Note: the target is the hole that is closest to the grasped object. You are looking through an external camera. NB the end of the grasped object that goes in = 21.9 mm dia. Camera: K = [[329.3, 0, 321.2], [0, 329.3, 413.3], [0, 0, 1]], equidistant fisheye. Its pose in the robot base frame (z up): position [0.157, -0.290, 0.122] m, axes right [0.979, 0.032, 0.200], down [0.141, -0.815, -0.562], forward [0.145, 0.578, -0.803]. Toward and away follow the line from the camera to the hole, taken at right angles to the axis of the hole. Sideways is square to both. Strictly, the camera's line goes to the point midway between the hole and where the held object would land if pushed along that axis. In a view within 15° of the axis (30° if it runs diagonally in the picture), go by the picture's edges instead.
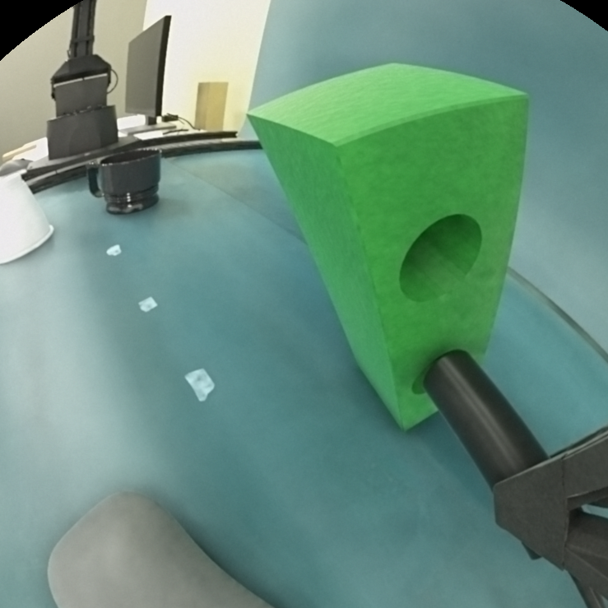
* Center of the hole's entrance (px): (438, 372)
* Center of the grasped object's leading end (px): (446, 371)
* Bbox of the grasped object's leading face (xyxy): [421, 348, 469, 391]
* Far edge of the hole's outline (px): (445, 381)
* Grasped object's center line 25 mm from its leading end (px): (485, 422)
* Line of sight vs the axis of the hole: 70 degrees
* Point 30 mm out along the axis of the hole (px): (481, 430)
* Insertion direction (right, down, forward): [-0.44, -0.78, 0.44]
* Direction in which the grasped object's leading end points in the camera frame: [-0.36, -0.75, 0.55]
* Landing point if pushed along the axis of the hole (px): (436, 359)
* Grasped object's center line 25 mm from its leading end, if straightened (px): (486, 424)
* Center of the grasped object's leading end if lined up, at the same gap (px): (447, 383)
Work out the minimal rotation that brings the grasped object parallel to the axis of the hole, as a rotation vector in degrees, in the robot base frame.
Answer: [4, 2, 6]
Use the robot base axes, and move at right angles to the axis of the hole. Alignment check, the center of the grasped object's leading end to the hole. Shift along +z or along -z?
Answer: -z
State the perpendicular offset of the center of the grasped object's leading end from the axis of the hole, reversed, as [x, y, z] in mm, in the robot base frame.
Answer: [7.2, 3.9, -10.3]
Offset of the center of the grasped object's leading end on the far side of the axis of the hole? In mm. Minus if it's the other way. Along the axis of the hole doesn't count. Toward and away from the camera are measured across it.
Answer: -12.9
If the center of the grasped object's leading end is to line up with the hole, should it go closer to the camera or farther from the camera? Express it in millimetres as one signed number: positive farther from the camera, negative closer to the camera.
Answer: 12.9
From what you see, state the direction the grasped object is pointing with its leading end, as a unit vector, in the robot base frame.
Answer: [-0.38, 0.92, -0.09]
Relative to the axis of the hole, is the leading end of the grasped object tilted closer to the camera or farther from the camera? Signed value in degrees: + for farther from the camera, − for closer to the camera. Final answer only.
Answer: 8
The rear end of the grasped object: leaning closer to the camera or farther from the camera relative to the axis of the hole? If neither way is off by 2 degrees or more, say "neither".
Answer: Closer
